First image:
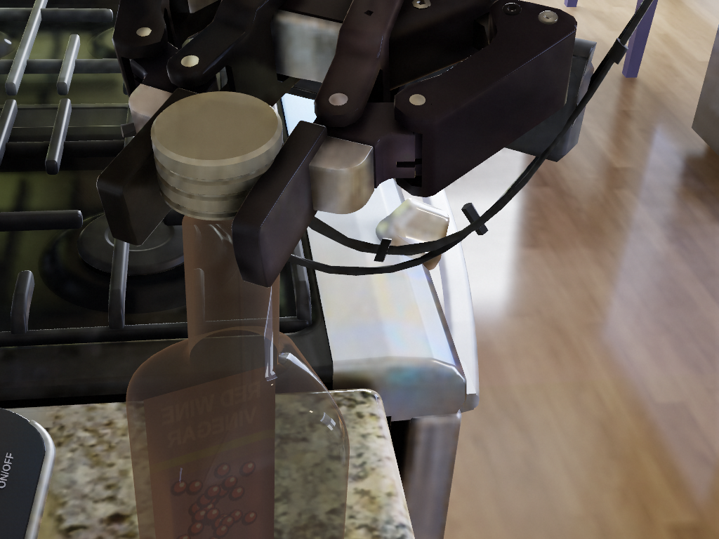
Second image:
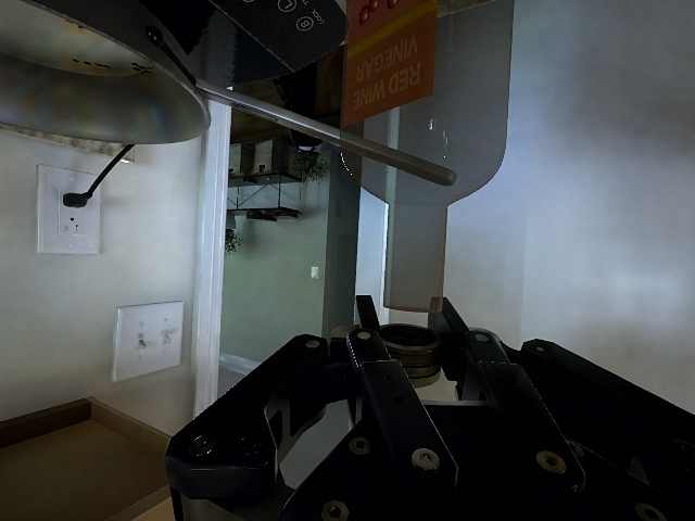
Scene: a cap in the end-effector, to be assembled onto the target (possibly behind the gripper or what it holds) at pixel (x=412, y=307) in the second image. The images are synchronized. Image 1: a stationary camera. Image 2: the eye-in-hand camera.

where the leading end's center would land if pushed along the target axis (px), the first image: (223,224)
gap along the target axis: 12.2 mm
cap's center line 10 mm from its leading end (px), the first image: (219,148)
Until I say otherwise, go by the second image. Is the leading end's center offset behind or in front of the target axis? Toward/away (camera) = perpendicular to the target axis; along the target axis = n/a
behind
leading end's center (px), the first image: (222,181)
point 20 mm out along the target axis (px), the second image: (409,354)
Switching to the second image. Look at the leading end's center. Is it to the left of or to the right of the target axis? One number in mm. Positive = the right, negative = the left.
-1.6
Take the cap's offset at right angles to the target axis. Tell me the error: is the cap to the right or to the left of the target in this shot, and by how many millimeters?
To the left, 1.6 millimeters
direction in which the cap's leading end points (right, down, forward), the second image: [0.04, -0.99, -0.16]
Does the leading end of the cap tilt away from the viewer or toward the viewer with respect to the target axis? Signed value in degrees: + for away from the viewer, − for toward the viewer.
-8.7
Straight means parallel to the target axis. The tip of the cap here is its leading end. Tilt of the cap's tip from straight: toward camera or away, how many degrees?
Toward, 8.7°
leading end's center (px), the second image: (406,335)
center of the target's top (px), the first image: (231,221)
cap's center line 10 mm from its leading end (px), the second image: (405,356)
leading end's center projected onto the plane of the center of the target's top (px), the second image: (408,306)
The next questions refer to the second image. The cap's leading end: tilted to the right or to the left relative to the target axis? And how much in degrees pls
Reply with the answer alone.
0.9° right
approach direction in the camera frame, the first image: [-0.05, 0.83, 0.55]
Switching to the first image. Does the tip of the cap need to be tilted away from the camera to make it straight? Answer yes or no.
no
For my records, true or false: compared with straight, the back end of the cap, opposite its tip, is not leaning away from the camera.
True
